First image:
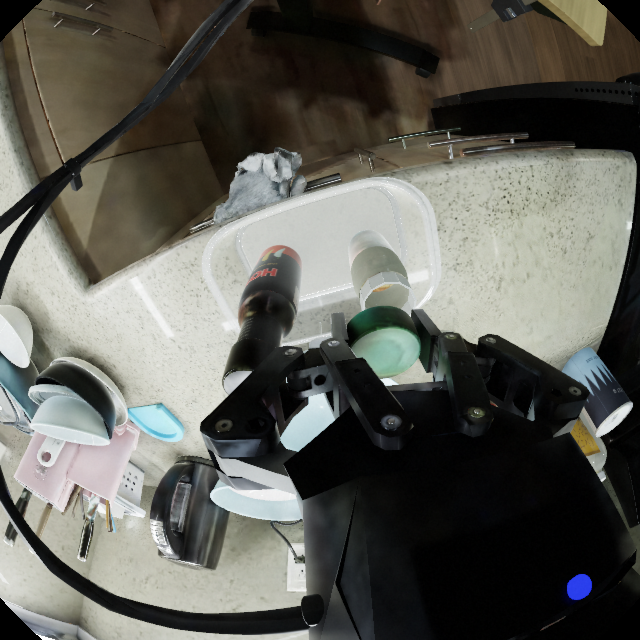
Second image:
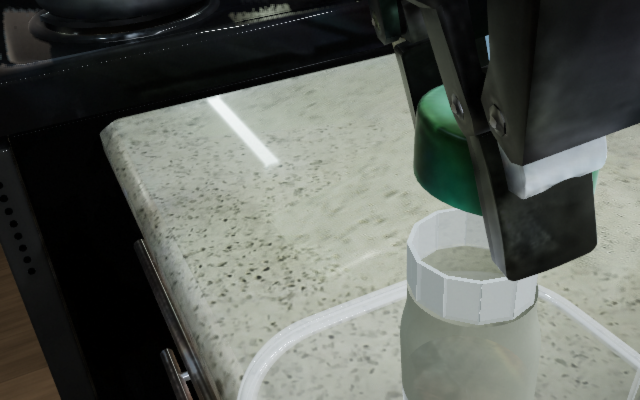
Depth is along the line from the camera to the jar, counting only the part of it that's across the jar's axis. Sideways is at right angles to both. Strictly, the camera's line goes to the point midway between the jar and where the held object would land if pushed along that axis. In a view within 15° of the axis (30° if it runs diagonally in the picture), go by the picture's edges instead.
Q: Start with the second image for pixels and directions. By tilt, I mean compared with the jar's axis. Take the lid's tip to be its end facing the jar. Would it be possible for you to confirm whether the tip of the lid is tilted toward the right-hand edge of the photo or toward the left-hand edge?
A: It is tilted toward the left-hand edge.

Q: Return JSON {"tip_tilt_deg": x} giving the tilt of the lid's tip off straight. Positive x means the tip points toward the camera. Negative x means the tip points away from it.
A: {"tip_tilt_deg": 1.5}

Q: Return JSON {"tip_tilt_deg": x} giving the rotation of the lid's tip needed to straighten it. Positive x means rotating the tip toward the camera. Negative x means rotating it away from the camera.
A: {"tip_tilt_deg": -1.5}

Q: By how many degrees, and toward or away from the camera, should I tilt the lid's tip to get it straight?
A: 1.5 degrees, away from the camera.

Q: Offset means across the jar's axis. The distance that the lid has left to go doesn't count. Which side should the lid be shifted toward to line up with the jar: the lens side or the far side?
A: the far side

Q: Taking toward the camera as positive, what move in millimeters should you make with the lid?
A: -10 mm

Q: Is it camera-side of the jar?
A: Yes.

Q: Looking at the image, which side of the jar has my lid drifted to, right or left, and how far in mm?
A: Right, 6 mm
